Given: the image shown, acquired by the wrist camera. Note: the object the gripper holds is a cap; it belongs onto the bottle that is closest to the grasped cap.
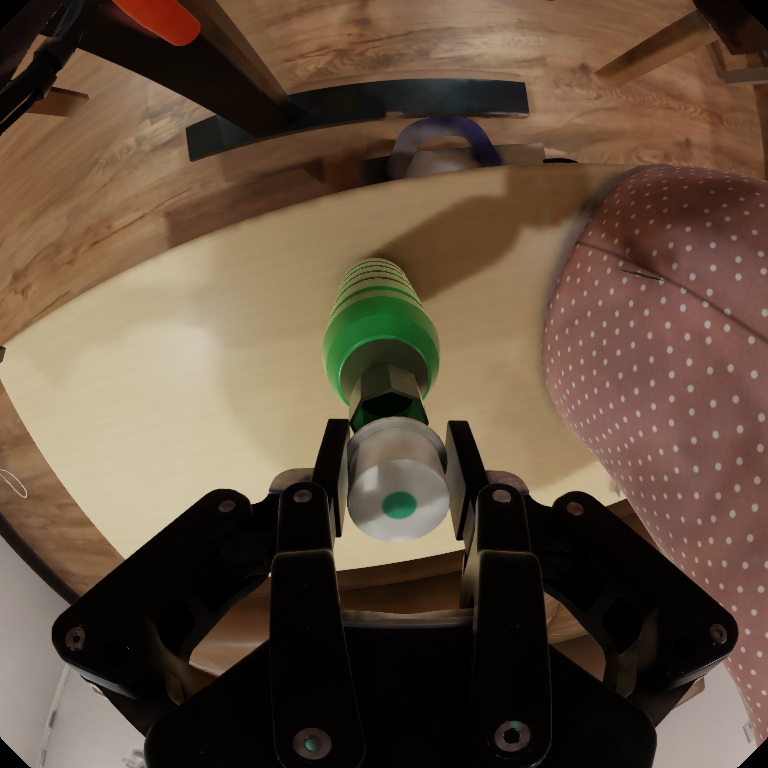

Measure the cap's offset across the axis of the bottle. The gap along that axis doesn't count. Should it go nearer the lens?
Yes

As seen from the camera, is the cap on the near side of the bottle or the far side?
far

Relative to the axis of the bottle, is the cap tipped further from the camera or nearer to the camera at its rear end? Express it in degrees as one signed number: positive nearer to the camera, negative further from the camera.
10

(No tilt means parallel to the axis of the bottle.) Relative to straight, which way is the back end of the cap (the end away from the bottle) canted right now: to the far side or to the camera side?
Camera side

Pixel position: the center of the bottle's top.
(389, 423)

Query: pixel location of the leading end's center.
(394, 464)

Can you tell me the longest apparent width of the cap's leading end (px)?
104 px

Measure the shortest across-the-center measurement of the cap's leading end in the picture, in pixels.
90 px

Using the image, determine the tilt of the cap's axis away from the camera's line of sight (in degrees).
31 degrees

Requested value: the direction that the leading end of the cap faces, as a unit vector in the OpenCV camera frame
[-0.04, -0.31, 0.95]

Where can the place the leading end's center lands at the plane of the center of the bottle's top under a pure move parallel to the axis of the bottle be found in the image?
(391, 438)

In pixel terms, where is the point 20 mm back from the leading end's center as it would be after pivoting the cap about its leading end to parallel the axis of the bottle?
(400, 507)

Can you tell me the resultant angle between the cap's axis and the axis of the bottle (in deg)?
10 degrees
